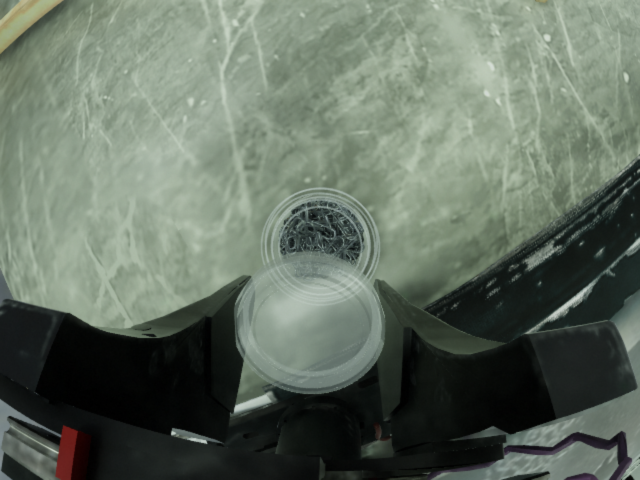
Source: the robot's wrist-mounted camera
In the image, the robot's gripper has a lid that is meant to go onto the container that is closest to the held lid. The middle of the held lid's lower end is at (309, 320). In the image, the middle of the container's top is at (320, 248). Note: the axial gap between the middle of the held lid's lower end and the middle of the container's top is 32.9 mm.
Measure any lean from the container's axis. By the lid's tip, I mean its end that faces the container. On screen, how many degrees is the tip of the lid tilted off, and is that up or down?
3.6°, up

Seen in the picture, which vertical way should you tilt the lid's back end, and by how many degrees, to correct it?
Up, 3.6°

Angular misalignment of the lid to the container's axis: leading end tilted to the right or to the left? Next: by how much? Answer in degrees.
0.0 degrees

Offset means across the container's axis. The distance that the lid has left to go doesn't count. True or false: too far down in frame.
True

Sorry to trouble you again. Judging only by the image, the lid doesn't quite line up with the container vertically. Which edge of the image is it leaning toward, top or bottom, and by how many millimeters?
Bottom, 23.8 mm

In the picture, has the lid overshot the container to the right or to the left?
It has overshot to the left.

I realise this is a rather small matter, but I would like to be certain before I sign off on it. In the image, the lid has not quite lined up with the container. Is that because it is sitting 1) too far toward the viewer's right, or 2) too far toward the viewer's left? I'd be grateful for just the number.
2

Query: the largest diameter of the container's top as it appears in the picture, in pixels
99 px

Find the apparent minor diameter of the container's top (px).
96 px

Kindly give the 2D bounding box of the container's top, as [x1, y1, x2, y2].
[271, 199, 369, 295]

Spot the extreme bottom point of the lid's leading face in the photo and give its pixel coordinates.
(310, 378)

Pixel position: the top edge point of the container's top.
(320, 198)

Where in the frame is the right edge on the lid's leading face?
(381, 320)

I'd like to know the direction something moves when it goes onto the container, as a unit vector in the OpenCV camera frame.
[0.04, -0.15, 0.99]

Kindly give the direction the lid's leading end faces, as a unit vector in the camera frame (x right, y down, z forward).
[0.04, -0.21, 0.98]

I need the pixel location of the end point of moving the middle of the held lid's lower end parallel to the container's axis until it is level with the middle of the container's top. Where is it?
(314, 295)

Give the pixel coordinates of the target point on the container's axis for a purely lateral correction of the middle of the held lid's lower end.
(316, 264)
